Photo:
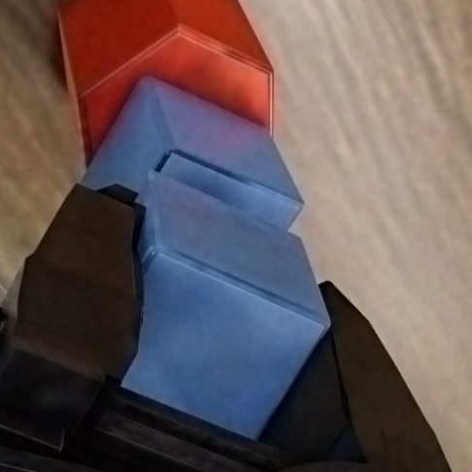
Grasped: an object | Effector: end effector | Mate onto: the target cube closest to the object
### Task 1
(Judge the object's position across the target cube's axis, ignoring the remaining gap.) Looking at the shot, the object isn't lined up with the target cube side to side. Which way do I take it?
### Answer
Right

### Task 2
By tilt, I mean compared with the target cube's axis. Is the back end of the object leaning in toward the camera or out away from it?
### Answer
toward

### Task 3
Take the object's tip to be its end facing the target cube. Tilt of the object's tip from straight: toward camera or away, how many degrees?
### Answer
Away, 9°

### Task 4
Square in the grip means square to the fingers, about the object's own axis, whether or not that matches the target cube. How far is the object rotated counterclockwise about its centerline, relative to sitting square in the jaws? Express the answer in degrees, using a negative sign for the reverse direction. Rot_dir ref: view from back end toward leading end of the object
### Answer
0

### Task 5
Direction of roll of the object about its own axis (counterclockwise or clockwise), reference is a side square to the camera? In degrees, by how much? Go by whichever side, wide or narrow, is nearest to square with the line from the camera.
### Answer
35 deg clockwise

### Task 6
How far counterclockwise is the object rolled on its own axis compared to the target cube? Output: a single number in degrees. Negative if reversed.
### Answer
2

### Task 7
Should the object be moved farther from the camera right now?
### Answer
Yes

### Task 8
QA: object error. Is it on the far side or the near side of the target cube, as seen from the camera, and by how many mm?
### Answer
Near side, 3.1 mm

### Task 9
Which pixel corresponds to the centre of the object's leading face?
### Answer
[183, 276]

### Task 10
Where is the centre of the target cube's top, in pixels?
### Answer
[196, 244]

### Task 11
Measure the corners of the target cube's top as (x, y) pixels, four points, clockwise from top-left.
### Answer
[169, 144], [308, 205], [221, 333], [85, 282]

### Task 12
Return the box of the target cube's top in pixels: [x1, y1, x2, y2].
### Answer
[85, 144, 308, 333]

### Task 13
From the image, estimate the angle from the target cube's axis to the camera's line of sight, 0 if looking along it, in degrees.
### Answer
34

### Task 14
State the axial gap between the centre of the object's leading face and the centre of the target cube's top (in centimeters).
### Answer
1.27

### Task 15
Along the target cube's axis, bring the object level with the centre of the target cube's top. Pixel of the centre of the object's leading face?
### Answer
[171, 236]
